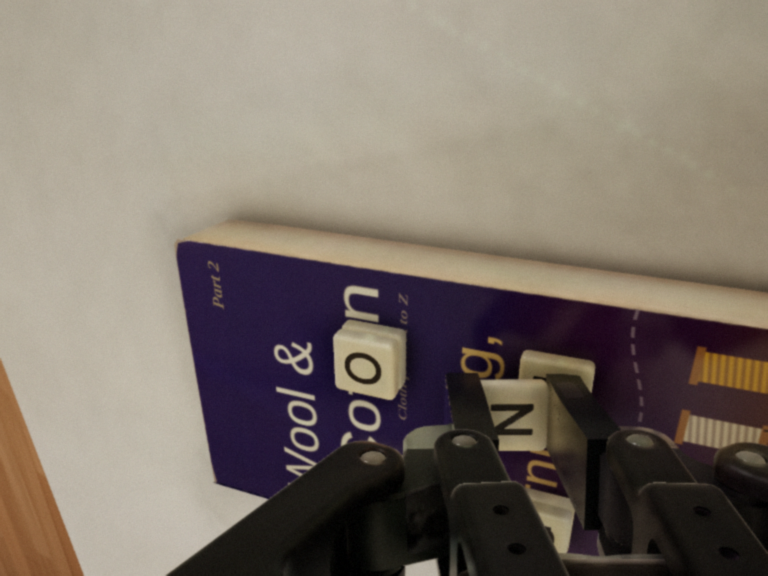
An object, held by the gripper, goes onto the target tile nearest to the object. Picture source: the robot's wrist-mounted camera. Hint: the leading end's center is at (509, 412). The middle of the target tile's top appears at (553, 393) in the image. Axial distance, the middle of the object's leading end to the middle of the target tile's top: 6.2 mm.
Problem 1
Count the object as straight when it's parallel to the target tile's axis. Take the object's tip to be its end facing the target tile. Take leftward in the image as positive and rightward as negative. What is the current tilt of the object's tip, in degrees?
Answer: 17°
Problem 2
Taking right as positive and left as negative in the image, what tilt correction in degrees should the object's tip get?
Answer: 17°
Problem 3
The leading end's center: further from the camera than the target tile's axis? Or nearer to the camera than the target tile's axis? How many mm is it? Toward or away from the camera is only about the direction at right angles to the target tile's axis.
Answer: further, 5.8 mm
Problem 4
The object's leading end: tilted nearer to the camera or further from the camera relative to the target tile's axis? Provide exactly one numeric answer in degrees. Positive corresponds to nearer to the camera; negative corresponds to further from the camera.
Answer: -14
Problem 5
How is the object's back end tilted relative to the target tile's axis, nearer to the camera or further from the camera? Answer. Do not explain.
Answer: nearer
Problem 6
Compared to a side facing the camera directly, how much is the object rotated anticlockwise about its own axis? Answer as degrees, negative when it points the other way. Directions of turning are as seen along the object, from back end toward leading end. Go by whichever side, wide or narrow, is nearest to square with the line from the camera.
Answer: -19
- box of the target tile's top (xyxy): [514, 356, 595, 429]
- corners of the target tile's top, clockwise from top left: (519, 356), (595, 369), (585, 429), (514, 414)
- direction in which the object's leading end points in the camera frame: [0.03, -0.26, 0.97]
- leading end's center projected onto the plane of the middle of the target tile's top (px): (513, 399)
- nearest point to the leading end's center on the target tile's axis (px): (550, 406)
